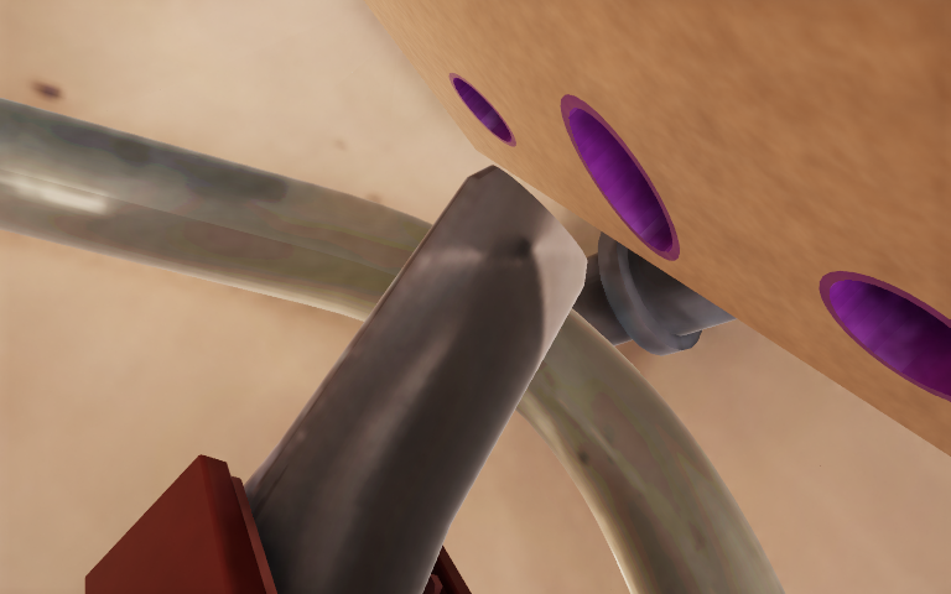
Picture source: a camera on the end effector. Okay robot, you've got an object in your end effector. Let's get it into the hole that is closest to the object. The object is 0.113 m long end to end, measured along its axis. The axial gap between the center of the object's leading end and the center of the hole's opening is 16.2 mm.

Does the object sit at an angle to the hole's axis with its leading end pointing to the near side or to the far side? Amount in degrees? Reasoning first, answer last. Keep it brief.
If it were straight, the object would be seen about 80° from end-on
It's seen about 75° from end-on
Its back end leans 80 - 75 = 5° to the near side, so its leading end points to the far side
=> 5° to the far side
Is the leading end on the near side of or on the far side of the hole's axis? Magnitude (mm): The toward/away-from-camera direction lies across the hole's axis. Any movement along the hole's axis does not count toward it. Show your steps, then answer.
Leading end at [542, 218], hole at [622, 186]
Gap along the axis ≈ 16.2 mm
Pushed straight in, it lands at [620, 141]
Its miss has a component of 30.5 px to the near side
Scale that way ≈ 1.97 px/mm
Offset = 30.5 / 1.97 = 15.5 mm
=> 15.5 mm to the near side
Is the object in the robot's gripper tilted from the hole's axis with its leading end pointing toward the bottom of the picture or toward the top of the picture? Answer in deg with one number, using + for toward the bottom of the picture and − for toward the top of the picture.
-13
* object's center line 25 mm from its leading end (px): [450, 362]
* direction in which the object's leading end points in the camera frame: [0.54, -0.84, 0.09]
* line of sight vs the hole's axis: 74°
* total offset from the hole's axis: 16.4 mm
